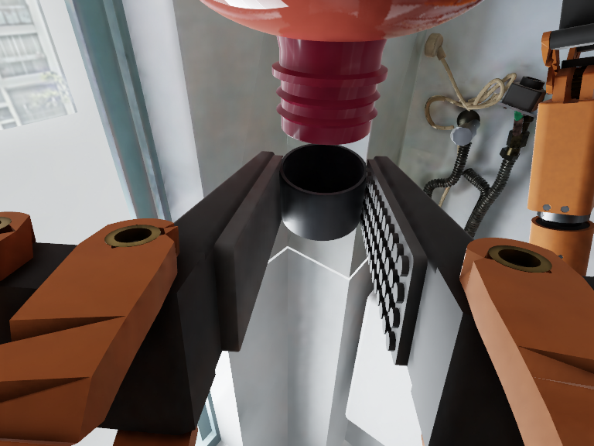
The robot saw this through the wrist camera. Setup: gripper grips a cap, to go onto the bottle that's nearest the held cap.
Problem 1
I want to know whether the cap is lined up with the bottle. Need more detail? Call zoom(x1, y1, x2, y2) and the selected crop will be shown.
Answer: zoom(240, 100, 410, 270)
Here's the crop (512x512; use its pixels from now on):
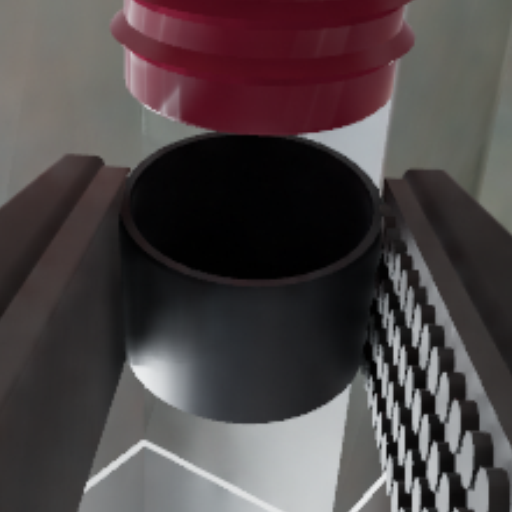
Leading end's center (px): x=251, y=201
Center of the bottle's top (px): x=258, y=87
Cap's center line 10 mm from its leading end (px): x=245, y=280
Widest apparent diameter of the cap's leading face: 272 px
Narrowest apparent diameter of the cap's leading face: 161 px
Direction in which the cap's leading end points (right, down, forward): [0.00, -0.71, -0.71]
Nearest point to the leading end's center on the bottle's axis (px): x=248, y=234

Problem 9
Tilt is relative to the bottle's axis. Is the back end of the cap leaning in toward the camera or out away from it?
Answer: away

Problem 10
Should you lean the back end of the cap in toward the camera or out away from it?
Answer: toward

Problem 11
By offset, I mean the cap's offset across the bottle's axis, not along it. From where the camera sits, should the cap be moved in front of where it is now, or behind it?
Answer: in front
